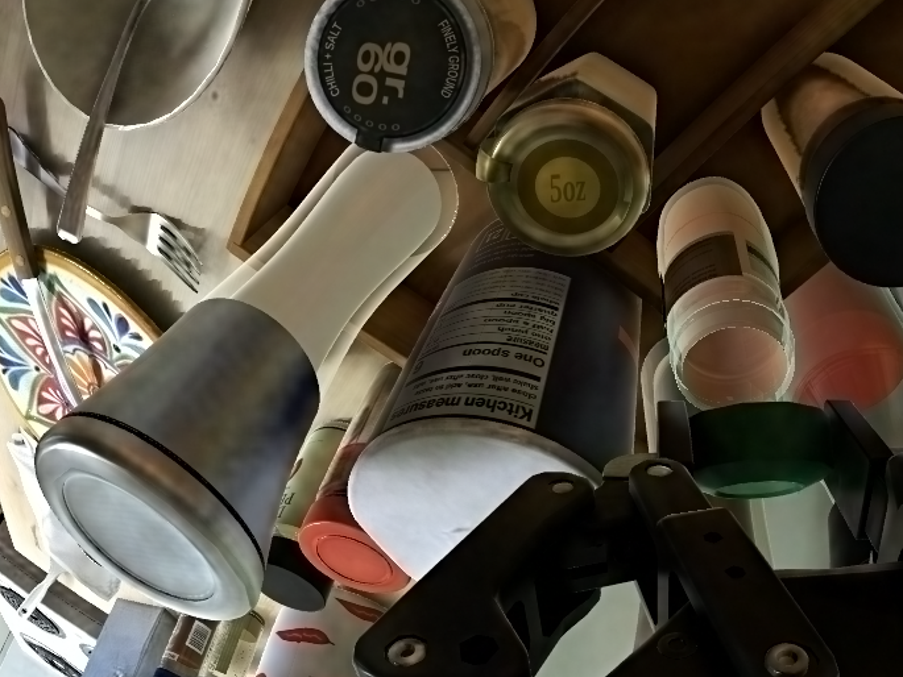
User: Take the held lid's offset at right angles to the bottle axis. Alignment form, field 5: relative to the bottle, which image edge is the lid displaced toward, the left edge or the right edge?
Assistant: Right edge
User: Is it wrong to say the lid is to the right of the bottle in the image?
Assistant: No
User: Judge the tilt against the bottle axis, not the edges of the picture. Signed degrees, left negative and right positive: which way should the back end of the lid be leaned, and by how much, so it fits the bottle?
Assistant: +4°
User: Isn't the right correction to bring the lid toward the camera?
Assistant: Yes
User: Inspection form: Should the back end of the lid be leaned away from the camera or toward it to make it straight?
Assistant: The back end should be leaned 30° toward the camera.
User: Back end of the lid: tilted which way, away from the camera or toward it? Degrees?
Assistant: Away from the camera, 30°
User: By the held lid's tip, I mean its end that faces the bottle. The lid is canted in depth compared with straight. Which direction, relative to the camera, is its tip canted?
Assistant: Toward the camera
